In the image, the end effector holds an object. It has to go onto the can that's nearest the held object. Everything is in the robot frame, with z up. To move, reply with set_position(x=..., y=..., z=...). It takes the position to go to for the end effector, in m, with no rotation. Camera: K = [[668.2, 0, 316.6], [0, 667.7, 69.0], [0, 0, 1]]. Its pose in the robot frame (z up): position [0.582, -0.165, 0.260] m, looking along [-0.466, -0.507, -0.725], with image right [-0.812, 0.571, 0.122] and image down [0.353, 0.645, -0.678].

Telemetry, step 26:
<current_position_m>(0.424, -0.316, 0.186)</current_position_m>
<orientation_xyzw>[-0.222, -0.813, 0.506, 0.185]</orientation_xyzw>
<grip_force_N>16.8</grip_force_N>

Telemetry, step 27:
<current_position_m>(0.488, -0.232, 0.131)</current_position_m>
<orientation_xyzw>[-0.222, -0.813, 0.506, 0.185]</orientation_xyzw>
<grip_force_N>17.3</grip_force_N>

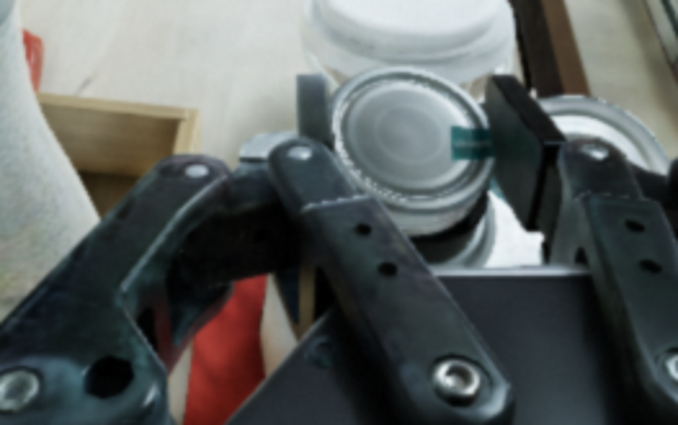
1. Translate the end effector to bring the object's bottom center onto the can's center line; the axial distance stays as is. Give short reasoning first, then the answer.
Now at (0.488, -0.232, 0.131)
Move by (-0.003, 0.005, 0.000)
x: 0.488 - 0.003 = 0.485
y: -0.232 + 0.005 = -0.227
z: 0.131 + 0.000 = 0.131
So: set_position(x=0.485, y=-0.227, z=0.131)
